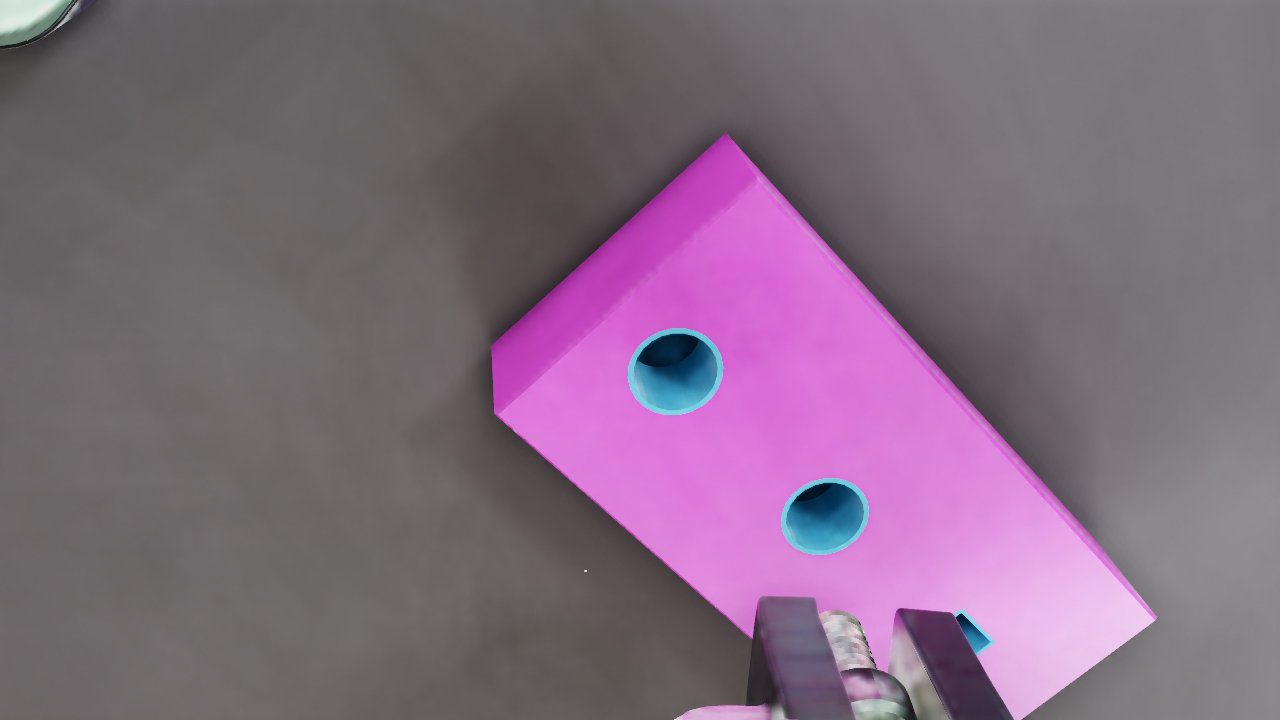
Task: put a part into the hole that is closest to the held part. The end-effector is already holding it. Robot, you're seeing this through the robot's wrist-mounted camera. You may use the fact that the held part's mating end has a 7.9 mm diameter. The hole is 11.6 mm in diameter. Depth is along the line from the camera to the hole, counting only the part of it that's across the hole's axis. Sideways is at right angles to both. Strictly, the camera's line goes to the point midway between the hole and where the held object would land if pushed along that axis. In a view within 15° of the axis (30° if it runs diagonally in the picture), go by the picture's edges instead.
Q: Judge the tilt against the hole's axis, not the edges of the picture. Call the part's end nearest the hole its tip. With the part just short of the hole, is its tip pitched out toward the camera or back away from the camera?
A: Back away from the camera
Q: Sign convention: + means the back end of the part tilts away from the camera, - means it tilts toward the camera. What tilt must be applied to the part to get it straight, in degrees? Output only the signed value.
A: +6
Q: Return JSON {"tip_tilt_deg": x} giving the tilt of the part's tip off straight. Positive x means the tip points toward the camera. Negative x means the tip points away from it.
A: {"tip_tilt_deg": -6}
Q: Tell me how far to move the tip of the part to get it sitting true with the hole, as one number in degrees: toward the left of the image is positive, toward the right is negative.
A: 3°
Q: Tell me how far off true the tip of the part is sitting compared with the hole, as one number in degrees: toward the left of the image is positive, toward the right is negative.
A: -3°
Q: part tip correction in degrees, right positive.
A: -3
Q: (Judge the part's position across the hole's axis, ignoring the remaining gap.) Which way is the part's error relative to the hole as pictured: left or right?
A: Left
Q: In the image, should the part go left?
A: No
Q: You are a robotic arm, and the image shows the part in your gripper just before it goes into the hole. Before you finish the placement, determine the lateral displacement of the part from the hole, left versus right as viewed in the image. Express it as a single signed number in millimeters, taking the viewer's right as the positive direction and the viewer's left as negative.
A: -6 mm
